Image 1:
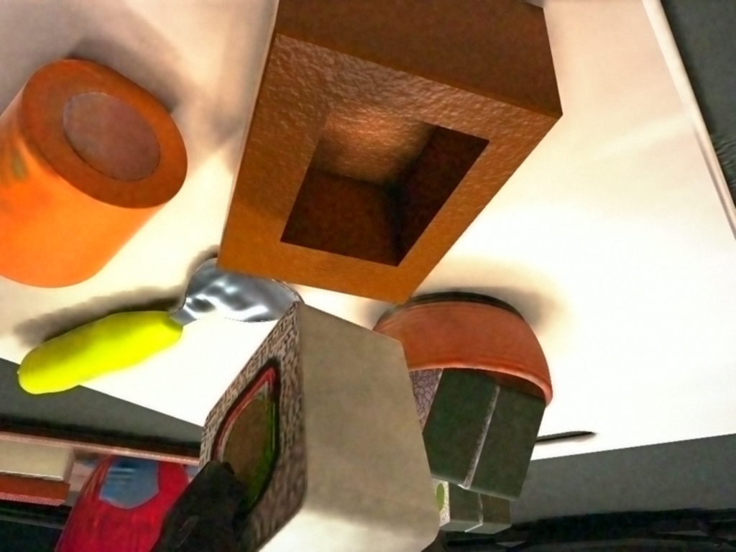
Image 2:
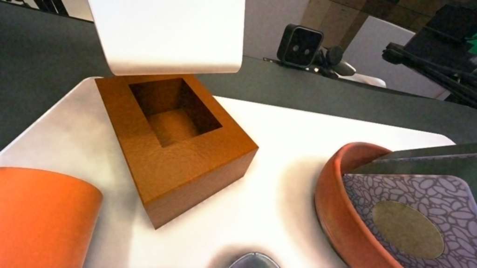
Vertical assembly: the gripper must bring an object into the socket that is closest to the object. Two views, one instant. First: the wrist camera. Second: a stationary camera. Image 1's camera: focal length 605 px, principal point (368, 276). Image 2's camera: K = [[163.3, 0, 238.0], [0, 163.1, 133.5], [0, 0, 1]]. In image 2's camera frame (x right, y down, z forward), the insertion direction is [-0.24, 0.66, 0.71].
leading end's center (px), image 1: (298, 378)
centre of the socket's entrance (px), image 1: (372, 197)
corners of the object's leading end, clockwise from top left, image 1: (296, 294), (399, 335), (299, 444), (204, 417)
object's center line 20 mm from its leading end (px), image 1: (302, 473)
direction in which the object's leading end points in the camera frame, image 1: [-0.12, -0.64, 0.76]
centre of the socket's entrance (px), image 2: (174, 105)
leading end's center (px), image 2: (174, 63)
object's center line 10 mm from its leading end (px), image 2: (168, 16)
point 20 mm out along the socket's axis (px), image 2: (172, 63)
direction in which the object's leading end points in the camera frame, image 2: [-0.04, 0.87, 0.49]
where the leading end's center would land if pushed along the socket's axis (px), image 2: (178, 138)
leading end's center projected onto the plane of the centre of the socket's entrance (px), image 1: (311, 243)

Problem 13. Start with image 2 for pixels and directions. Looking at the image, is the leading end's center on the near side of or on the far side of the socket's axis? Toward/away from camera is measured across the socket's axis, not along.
near side

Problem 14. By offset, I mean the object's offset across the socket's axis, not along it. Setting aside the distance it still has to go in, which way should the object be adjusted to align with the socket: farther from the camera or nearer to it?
Farther

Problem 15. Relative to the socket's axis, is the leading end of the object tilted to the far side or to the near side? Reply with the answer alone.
near side

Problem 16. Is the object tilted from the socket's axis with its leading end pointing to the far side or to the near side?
near side

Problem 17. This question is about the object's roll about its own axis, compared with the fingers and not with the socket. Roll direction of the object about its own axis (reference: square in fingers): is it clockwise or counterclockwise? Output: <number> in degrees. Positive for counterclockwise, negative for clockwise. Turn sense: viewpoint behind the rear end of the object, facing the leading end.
-1

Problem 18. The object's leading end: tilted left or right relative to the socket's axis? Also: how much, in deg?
5° right

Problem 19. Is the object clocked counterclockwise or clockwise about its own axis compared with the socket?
clockwise

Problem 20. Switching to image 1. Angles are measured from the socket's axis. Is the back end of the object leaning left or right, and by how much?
Right, 7°
